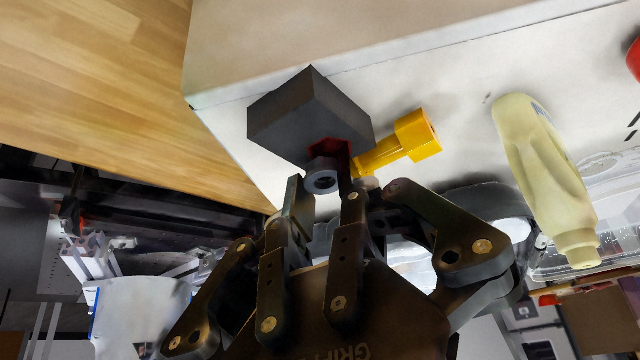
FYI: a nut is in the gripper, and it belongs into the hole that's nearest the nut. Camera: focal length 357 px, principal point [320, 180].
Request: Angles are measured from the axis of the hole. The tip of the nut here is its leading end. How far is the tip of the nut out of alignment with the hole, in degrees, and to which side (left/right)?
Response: 4 degrees, left

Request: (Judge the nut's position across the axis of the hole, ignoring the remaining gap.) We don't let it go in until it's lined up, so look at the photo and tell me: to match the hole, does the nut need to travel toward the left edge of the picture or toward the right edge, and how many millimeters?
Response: Toward the right edge, 6 mm

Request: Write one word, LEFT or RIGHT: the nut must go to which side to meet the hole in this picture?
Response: RIGHT

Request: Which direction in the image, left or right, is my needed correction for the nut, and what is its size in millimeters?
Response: Right, 6 mm

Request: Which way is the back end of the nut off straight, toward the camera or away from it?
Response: Toward the camera, by 5°.

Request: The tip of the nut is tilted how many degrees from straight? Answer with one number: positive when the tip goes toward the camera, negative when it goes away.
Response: -5°

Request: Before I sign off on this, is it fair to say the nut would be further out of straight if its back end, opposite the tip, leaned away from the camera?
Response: No

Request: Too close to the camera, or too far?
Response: Too far.
